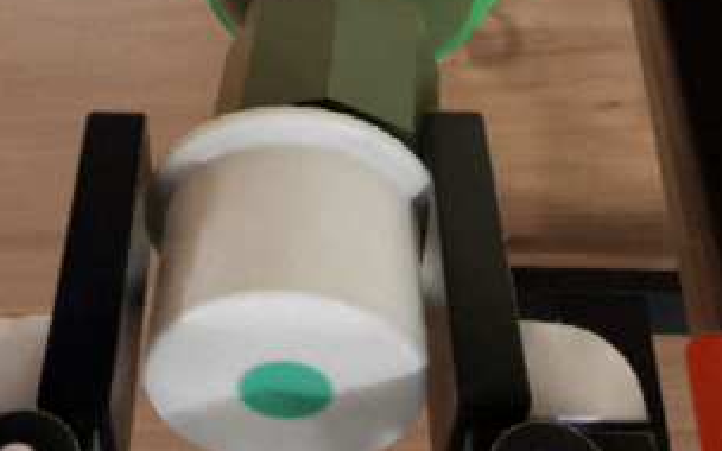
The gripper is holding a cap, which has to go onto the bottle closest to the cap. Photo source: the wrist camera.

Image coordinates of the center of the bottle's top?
(321, 174)
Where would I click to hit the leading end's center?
(292, 212)
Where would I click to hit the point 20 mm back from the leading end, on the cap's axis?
(285, 360)
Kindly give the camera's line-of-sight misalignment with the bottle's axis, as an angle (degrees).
53°
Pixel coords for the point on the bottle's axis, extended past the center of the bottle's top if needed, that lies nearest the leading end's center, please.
(316, 212)
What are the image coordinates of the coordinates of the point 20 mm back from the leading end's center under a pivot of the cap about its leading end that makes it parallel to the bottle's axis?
(271, 370)
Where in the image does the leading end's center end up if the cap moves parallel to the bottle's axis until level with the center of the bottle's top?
(297, 174)
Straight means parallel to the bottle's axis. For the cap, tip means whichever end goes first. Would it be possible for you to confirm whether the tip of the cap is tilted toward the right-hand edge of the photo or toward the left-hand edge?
It is tilted toward the left-hand edge.
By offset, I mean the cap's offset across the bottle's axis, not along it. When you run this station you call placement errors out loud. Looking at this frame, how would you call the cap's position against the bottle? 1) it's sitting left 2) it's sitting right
1
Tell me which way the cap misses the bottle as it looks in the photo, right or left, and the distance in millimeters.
Left, 2.9 millimeters
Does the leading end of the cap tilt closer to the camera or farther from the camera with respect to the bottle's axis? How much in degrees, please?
Farther, 6°
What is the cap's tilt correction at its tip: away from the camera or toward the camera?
The tip needs 6° toward the camera.
